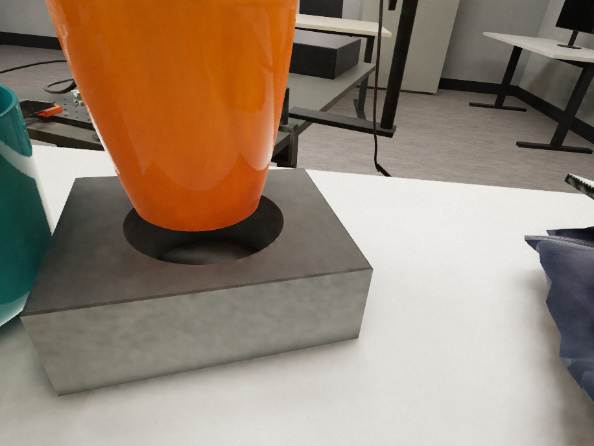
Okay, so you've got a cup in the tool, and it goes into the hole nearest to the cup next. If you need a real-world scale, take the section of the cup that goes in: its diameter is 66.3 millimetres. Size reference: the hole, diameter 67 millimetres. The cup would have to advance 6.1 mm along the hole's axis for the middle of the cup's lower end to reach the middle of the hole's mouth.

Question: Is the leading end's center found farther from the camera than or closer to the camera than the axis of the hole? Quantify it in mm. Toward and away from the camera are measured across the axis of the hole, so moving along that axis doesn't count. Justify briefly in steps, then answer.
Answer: Leading end at [199, 201], hole at [207, 218]
Gap along the axis ≈ 6.1 mm
Pushed straight in, it lands at [200, 213]
Its miss has a component of 5.1 px farther from the camera
Scale that way ≈ 1.14 px/mm
Offset = 5.1 / 1.14 = 4.5 mm
=> 4.5 mm farther

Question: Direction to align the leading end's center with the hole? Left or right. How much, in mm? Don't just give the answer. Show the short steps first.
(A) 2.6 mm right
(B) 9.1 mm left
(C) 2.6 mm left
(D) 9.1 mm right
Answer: Leading end at [199, 201], hole at [207, 218]
Gap along the axis ≈ 6.1 mm
Pushed straight in, it lands at [200, 213]
Its miss has a component of 6.1 px left
Scale that way ≈ 2.36 px/mm
Offset = 6.1 / 2.36 = 2.6 mm
=> A

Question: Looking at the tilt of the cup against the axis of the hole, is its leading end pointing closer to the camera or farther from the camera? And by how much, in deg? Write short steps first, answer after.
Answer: If it were straight, the cup would be seen about 62° from end-on
It's seen about 62° from end-on
Its top leans 62 - 62 = 0°
=> 0°

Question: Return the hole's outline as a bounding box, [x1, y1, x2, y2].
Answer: [123, 184, 283, 264]

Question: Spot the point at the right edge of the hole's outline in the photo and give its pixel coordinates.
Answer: [282, 213]

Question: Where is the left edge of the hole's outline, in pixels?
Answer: [123, 223]

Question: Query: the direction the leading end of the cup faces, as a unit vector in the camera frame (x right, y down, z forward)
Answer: [-0.09, 0.82, 0.56]

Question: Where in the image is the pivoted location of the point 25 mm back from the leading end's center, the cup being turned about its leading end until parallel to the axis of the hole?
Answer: [194, 146]

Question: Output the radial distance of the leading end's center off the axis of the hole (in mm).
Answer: 5.1
